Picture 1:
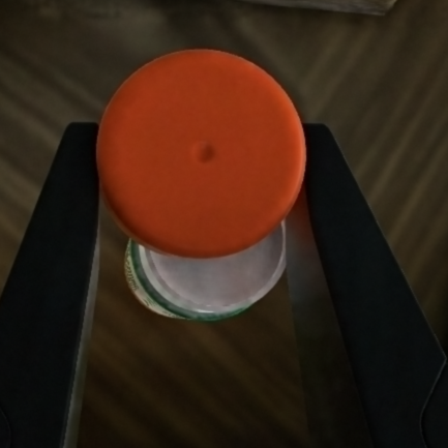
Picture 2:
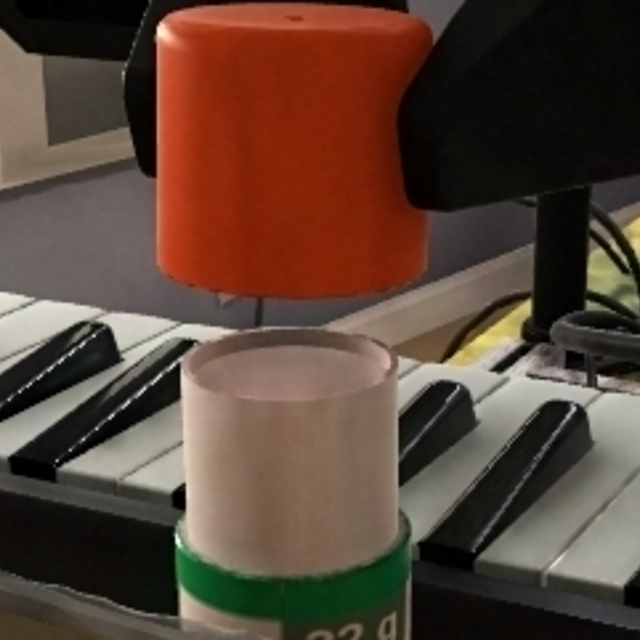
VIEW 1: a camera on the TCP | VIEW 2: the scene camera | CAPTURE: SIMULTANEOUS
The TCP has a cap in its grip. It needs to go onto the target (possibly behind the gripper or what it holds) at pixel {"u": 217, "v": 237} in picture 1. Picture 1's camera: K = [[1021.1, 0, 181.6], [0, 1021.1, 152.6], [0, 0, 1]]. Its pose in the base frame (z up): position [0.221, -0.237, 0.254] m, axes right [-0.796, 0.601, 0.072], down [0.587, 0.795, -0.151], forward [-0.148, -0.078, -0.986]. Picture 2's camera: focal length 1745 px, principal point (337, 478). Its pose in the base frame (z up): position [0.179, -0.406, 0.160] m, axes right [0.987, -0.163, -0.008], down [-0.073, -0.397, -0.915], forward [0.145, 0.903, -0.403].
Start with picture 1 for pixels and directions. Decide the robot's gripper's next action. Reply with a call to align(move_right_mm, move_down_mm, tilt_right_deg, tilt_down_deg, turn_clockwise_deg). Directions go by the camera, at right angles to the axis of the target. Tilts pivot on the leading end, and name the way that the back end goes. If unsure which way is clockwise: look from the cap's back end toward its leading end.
align(5.6, 8.9, 0, -3, 0)
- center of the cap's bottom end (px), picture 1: (188, 166)
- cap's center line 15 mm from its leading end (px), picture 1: (197, 157)
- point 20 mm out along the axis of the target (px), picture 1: (233, 226)
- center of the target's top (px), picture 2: (289, 361)
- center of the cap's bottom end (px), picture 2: (292, 265)
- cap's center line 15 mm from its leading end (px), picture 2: (294, 108)
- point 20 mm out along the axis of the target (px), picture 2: (285, 173)
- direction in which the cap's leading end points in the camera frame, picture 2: [-0.02, 0.94, 0.35]
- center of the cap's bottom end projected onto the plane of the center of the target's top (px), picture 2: (295, 397)
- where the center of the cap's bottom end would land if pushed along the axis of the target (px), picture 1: (181, 179)
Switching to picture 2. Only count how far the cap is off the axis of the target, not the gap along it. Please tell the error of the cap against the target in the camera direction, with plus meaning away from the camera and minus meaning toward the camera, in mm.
-11 mm
